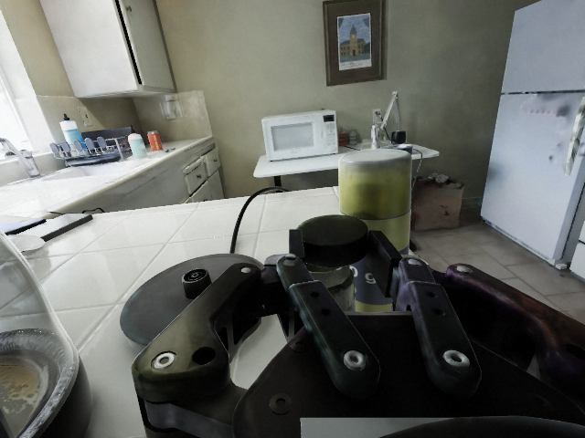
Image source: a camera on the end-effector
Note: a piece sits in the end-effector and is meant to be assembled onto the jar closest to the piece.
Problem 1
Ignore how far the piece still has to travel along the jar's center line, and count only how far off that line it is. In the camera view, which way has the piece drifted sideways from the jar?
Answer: To the right
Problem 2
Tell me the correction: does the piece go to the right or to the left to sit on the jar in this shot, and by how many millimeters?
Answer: To the left, 7 millimeters
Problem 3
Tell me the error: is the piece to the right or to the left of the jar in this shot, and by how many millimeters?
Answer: To the right, 7 millimeters
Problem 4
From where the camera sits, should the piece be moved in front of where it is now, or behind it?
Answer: behind
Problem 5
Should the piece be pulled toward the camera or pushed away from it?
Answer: pushed
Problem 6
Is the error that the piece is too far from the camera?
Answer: No
